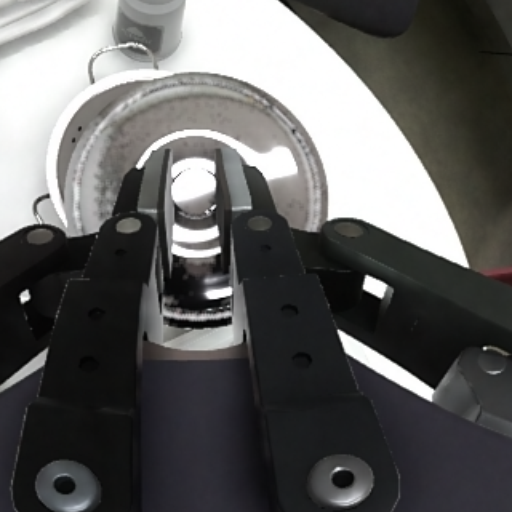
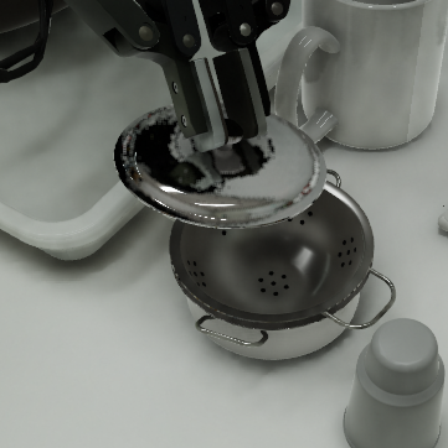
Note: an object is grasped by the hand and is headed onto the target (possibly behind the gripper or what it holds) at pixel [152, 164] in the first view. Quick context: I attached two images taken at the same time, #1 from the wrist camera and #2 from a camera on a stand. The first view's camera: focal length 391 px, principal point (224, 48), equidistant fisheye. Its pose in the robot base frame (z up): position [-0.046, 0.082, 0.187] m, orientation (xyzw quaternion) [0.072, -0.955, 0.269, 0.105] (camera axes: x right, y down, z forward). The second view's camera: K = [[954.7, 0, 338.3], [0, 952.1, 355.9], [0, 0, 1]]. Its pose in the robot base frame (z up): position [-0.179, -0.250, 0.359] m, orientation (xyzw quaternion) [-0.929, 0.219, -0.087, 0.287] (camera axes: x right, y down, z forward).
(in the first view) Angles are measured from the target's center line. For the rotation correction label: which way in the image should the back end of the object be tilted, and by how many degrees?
Right, 10°
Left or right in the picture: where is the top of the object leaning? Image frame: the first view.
Left
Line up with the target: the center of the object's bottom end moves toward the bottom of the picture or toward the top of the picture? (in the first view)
Up
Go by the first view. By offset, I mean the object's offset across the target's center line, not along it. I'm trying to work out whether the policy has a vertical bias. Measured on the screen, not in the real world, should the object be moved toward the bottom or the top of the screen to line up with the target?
Top
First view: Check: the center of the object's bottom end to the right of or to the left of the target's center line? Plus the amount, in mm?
14 mm right
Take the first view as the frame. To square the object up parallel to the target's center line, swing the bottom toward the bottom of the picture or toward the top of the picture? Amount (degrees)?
4 deg down
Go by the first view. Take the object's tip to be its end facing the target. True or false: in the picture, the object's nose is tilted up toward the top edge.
True
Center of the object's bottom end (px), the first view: (196, 197)
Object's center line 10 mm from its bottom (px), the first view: (195, 194)
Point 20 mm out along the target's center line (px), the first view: (156, 154)
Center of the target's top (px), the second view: (272, 240)
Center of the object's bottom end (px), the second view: (222, 161)
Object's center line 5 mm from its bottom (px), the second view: (222, 152)
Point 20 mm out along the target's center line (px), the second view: (271, 212)
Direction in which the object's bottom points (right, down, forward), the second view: [-0.15, 0.68, 0.71]
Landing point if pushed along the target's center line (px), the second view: (227, 223)
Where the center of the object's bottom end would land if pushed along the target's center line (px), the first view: (180, 210)
